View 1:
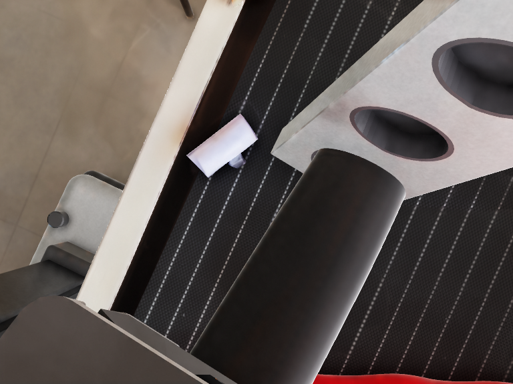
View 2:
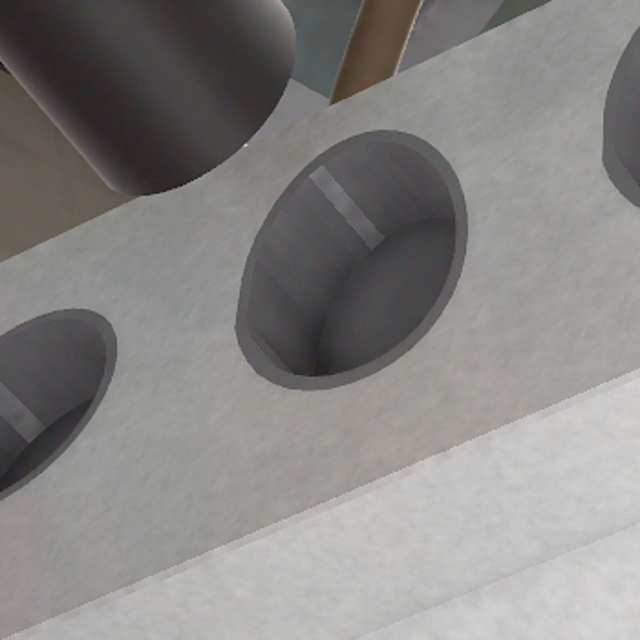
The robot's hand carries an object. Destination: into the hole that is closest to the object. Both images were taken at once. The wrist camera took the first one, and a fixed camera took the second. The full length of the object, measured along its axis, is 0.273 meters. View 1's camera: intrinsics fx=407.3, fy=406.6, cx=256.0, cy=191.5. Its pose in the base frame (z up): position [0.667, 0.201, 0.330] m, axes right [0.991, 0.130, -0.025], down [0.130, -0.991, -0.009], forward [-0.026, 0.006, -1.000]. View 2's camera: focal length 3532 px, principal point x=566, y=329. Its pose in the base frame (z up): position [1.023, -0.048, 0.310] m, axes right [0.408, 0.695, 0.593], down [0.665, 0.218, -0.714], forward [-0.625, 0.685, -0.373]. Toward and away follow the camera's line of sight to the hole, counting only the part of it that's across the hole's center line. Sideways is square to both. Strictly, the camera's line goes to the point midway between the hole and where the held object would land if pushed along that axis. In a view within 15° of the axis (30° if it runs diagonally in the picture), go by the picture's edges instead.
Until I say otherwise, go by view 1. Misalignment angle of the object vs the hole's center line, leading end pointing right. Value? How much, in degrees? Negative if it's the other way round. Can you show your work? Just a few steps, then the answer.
Leading end at x=360, y=173
50 mm back along its center line: x=310, y=264
If it were straight, that would be at x=323, y=271
The difference has a component of 14.9 px left
At about 2.41 px/mm, that's 14.9 / 2.41 = 6.2 mm
Its tail end leans asin(6.2 / 50) = 7° that way, so its leading end points right
So: 7
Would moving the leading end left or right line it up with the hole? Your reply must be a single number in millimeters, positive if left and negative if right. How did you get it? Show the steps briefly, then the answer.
Leading end at x=360, y=173, hole at x=399, y=134
Gap along the axis ≈ 25.5 mm
Pushed straight in, it lands at x=377, y=130
Its miss has a component of 22.0 px left
Scale that way ≈ 2.14 px/mm
Offset = 22.0 / 2.14 = 10.3 mm
So: -10.3
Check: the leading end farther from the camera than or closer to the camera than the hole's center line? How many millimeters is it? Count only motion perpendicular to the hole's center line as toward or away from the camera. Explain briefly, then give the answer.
View 1: leading end at x=360, y=173, hole at x=399, y=134
View 2: leading end at x=203, y=95, hole at x=352, y=254
Let g be the gap along the axis, d the offset away from view 1's camera, and s the offset to the right in view 1
s ≈ -10.3 mm
In view 1 it looks 21.5 mm out along the axis: 0.82 g + 0.58 d + 0.02 s = 21.5
In view 2 it looks -1.2 mm across the axis (right is positive): -1.0 d - 0.03 s = -1.2
Solving: g = 25.4 mm, d = 1.5 mm
So: 1.5 mm farther
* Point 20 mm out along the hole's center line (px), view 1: x=386, y=169
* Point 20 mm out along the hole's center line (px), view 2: x=262, y=149
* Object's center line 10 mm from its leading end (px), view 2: x=154, y=36
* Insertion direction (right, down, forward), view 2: [0.52, 0.64, 0.57]
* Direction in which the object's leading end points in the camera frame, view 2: [0.56, 0.69, 0.46]
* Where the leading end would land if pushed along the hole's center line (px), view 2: x=318, y=228
